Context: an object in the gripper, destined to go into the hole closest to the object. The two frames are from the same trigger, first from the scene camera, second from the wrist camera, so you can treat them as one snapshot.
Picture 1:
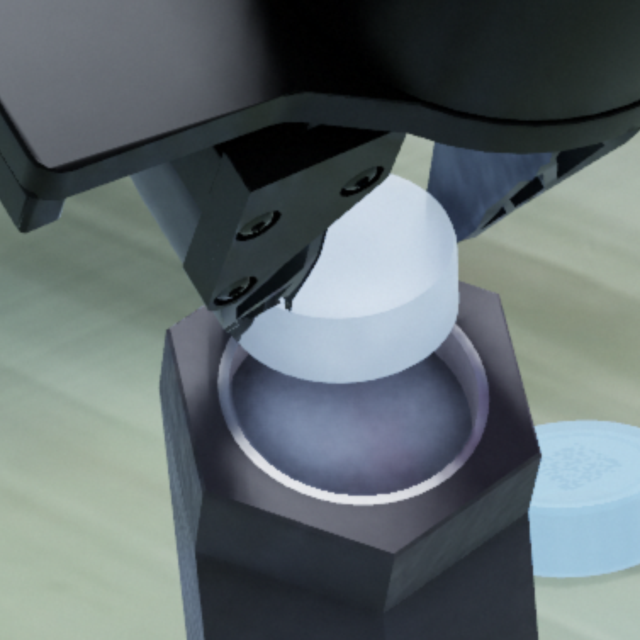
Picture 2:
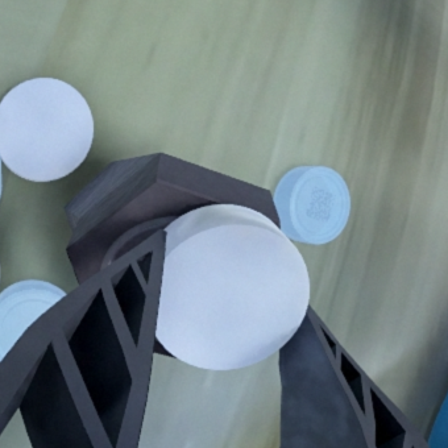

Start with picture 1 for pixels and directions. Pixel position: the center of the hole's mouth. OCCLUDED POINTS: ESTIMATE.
(354, 390)
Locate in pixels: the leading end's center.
(342, 305)
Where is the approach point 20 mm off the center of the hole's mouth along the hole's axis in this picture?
(369, 307)
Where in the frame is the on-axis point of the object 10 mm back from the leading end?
(340, 251)
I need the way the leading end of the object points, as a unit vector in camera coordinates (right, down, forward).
[0.00, 0.72, 0.69]
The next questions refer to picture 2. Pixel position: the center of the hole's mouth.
(181, 287)
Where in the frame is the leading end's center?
(219, 277)
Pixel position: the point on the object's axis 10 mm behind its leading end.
(229, 298)
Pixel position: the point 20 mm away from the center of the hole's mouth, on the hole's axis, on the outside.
(179, 351)
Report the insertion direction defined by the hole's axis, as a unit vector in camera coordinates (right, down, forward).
[-0.09, -0.43, 0.90]
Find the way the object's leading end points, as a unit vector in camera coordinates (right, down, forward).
[-0.23, -0.22, 0.95]
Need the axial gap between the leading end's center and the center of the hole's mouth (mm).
5.1 mm
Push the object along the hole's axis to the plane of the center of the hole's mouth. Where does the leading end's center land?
(218, 263)
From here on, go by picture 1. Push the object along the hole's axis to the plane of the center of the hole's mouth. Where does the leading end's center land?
(338, 326)
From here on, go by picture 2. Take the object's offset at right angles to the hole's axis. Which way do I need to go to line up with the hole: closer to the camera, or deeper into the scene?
Deeper into the scene.
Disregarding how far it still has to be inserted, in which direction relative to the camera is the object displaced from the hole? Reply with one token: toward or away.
toward
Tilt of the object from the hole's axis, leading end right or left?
left
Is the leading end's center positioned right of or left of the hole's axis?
right
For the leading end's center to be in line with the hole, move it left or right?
left
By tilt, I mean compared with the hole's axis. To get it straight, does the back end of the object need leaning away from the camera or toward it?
Away from the camera
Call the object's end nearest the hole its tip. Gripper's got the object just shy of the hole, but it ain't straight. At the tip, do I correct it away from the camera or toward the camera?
Toward
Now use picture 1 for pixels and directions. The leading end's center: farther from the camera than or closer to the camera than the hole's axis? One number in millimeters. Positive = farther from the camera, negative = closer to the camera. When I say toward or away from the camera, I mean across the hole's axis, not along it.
+10.2
